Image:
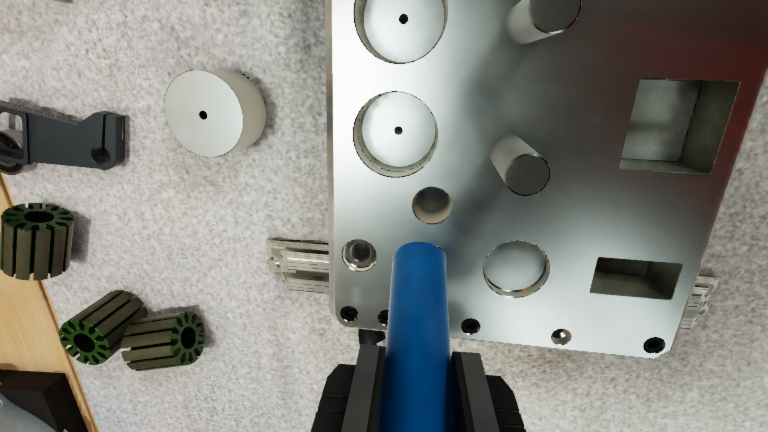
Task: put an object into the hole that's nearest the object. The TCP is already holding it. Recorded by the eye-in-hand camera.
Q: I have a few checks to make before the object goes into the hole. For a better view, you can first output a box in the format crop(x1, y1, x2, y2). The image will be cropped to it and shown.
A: crop(250, 122, 560, 432)
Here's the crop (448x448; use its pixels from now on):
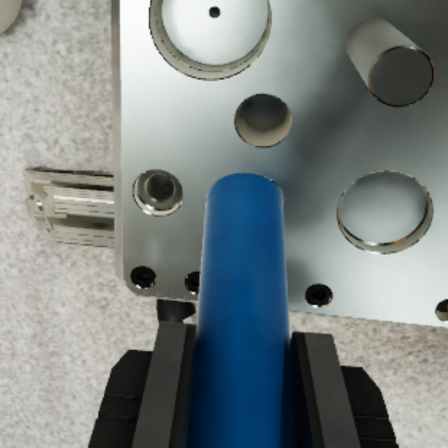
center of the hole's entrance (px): [262, 121]
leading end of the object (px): [244, 198]
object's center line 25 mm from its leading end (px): [243, 287]
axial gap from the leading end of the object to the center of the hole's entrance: 60 mm
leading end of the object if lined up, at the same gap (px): [257, 199]
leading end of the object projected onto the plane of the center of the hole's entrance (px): [253, 120]

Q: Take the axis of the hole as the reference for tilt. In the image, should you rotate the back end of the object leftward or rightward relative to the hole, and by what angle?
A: Leftward, 4°

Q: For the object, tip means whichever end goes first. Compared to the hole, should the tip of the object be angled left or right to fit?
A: Right.

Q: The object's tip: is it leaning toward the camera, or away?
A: toward

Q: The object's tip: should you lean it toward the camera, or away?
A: away

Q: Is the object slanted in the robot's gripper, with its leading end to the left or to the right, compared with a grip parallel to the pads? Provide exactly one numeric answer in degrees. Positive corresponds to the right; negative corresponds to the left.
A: 0
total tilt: 22°
